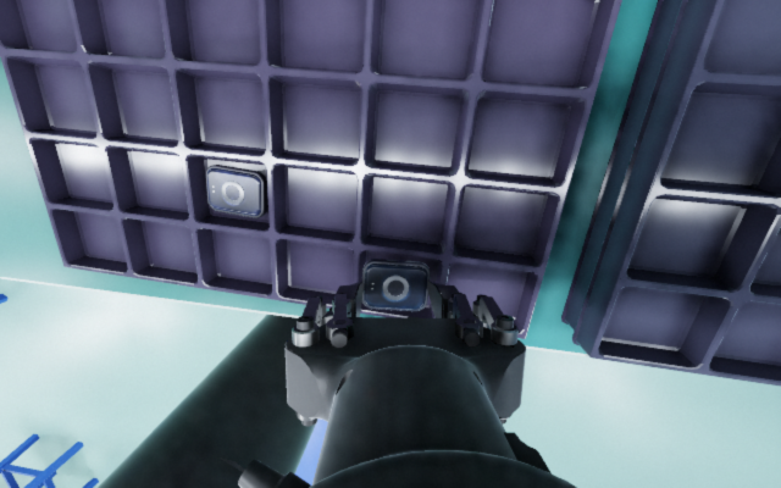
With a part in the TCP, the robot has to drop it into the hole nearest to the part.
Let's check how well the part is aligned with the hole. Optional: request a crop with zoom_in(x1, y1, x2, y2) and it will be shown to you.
zoom_in(330, 210, 480, 360)
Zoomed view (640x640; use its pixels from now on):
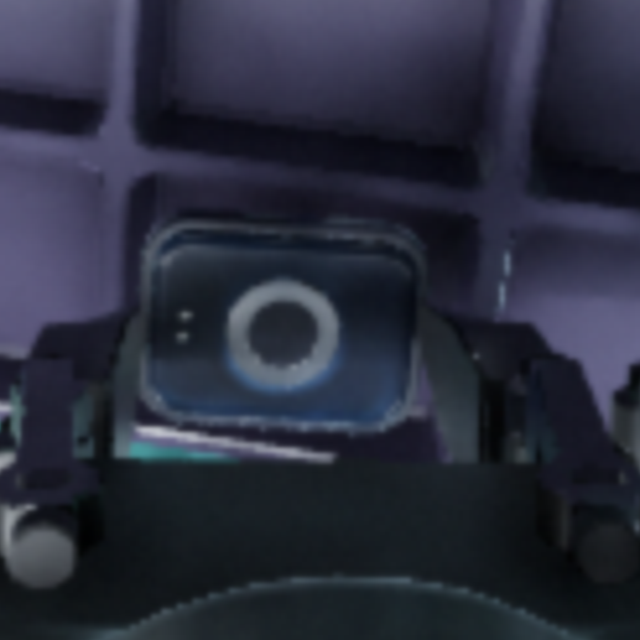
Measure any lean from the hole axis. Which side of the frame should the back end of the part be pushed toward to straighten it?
Left
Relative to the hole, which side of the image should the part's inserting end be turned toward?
Right
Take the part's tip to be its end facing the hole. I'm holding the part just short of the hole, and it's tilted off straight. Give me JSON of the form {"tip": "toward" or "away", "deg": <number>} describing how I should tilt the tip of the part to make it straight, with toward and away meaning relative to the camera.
{"tip": "toward", "deg": 8}
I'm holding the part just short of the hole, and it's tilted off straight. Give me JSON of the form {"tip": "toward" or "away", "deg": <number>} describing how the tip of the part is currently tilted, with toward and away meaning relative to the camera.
{"tip": "away", "deg": 8}
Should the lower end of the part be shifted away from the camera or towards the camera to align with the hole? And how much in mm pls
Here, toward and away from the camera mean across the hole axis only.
away, 7.1 mm
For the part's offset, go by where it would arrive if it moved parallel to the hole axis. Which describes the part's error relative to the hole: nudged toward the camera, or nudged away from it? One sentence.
It's nudged toward the camera.
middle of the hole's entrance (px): [290, 326]
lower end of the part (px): [280, 313]
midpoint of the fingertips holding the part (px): [281, 322]
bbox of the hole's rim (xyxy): [112, 166, 489, 478]
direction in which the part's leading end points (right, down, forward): [-0.02, -0.22, 0.98]
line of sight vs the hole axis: 28°
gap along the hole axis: 9.7 mm
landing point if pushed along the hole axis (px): [287, 290]
